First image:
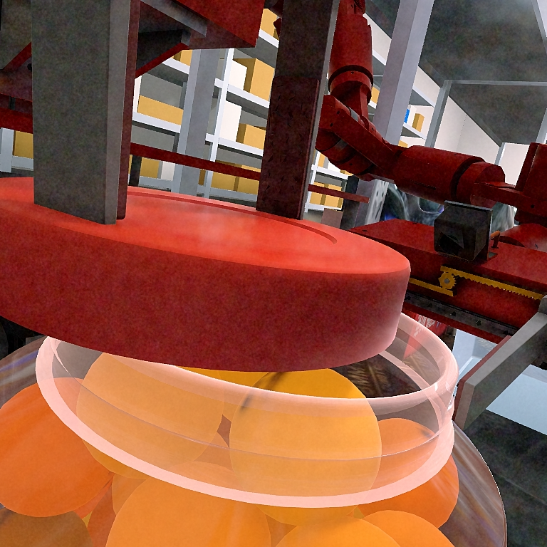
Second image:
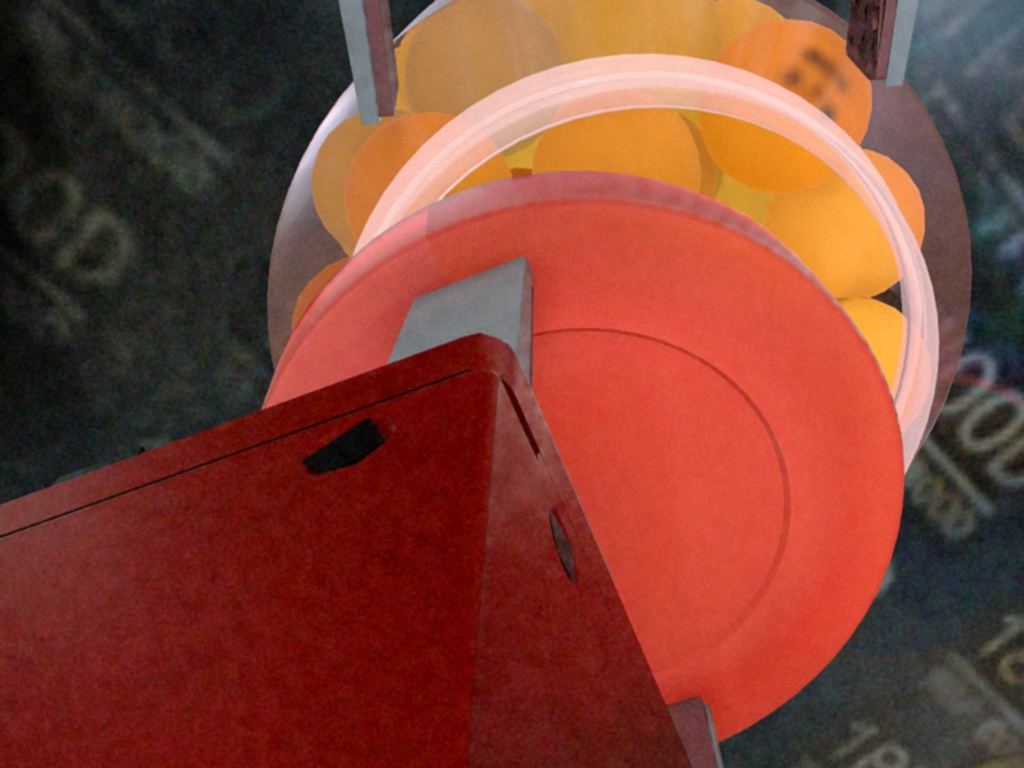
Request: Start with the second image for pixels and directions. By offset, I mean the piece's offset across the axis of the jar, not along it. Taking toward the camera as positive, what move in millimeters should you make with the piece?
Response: 11.7 mm

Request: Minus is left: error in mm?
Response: -19.1 mm

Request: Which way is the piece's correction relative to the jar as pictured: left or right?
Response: Right

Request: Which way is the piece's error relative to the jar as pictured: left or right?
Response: Left
